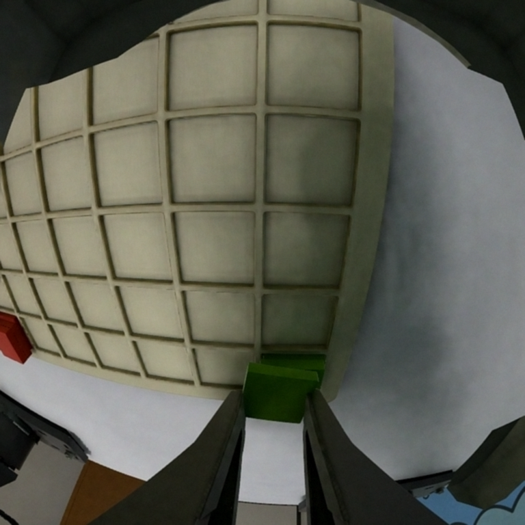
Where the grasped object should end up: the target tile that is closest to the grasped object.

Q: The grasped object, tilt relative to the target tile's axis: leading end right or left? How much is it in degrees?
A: left, 1 degree
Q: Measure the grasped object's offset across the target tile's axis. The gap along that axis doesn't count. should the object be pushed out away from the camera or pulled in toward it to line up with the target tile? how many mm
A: pushed out away from the camera, 6 mm
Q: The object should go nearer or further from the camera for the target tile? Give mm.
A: Further, 6 mm.
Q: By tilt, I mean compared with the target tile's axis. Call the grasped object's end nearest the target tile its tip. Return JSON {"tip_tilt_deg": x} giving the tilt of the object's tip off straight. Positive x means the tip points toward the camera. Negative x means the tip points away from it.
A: {"tip_tilt_deg": -9}
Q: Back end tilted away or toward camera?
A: toward
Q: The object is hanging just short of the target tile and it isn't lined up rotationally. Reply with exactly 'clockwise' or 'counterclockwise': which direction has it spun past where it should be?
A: clockwise
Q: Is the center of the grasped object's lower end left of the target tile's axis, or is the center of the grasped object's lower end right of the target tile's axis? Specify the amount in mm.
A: left, 6 mm
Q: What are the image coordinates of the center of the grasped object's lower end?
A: [276, 390]
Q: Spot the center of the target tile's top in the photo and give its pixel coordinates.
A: [290, 389]
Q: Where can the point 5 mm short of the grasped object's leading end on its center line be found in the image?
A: [276, 400]
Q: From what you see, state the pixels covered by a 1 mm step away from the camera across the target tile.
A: 1.4
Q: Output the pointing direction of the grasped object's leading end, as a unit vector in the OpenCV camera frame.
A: [0.04, -0.30, 0.95]
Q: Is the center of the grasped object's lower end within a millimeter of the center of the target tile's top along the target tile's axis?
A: no
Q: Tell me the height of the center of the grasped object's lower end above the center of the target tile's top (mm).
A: 5 mm
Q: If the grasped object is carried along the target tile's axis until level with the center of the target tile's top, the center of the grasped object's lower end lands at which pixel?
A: [276, 380]
